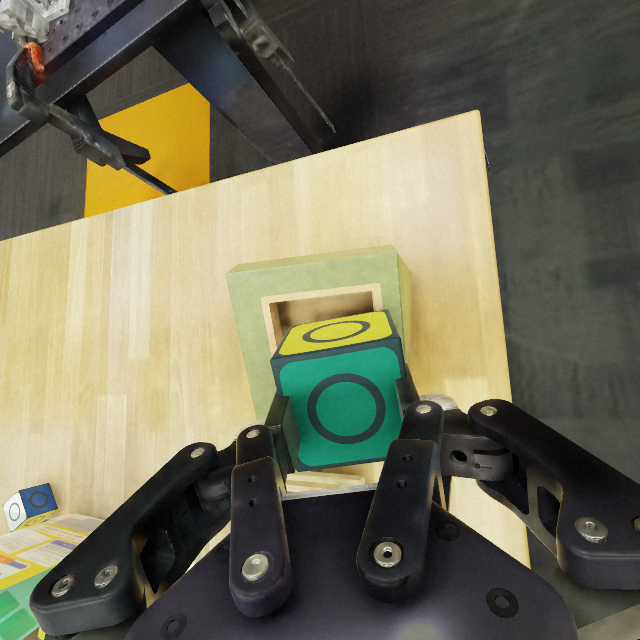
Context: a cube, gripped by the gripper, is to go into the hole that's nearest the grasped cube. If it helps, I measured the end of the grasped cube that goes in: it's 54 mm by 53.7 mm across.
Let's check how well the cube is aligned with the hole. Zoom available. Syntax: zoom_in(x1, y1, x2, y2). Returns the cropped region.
zoom_in(220, 230, 460, 470)
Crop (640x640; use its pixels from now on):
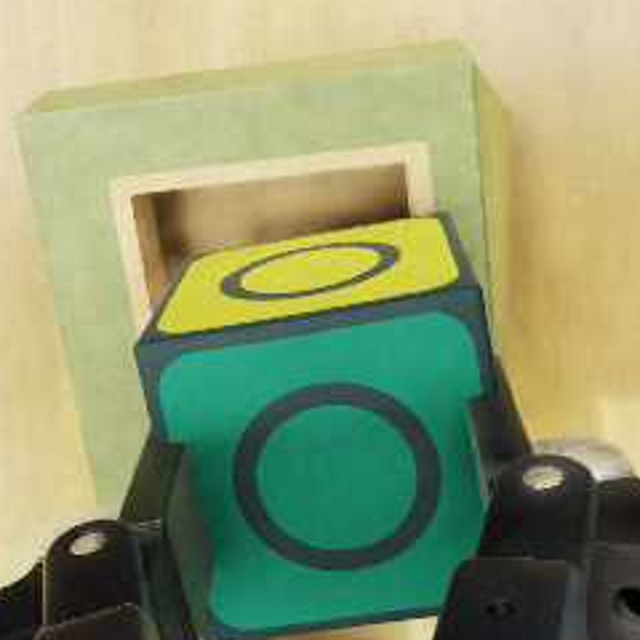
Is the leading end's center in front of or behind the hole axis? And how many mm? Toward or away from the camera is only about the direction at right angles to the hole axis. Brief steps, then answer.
Leading end at (339,357), hole at (286,308)
Gap along the axis ≈ 5.8 mm
Pushed straight in, it lands at (339,345)
Its miss has a component of 35.7 px away from the viewer
Scale that way ≈ 4.41 px/mm
Offset = 35.7 / 4.41 = 8.1 mm
So: behind, 8.1 mm
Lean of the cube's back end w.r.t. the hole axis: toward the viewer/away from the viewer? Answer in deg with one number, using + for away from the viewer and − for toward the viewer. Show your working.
If it were straight, the cube would be seen about 25° from end-on
It's seen about 20° from end-on
Its back end leans 25 - 20 = 5° toward the viewer, so its leading end points away from the viewer
So: -5
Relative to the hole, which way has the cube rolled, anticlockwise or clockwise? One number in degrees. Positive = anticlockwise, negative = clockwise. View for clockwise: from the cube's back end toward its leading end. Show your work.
Across its leading end, its midline runs from (211,377) to (471,336)
Matched to the hole, that would run from (210,369) to (472,344)
So it's rolled about 4° anticlockwise
So: 4
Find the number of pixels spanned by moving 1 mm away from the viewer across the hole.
4.5
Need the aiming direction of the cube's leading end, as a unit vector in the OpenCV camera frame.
[0.09, -0.23, 0.97]
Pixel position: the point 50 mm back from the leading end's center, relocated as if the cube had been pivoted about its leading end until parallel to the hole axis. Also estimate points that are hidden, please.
(344,491)
